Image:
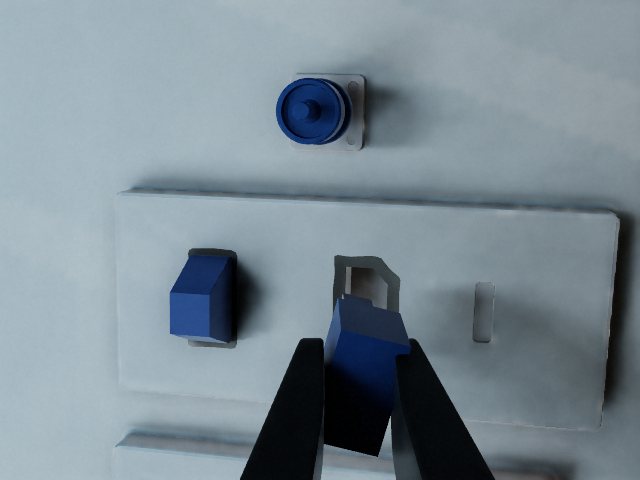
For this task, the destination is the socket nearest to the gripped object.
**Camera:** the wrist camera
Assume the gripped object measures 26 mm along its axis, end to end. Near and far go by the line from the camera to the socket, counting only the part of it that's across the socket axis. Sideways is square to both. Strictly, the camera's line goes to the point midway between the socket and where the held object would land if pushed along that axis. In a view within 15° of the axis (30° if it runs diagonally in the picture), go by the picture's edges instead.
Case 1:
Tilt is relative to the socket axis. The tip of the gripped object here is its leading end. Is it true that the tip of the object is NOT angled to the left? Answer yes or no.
no
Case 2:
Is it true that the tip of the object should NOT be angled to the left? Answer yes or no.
yes
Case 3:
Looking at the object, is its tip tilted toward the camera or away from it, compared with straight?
toward
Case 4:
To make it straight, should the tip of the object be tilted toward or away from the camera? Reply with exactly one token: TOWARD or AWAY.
AWAY
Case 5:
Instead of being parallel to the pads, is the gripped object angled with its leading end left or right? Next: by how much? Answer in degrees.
Right, 1°
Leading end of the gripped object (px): [351, 335]
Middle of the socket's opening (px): [365, 306]
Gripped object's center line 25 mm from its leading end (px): [357, 391]
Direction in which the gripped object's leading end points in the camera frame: [0.00, -0.26, 0.97]
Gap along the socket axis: 24.1 mm
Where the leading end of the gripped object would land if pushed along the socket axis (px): [364, 306]
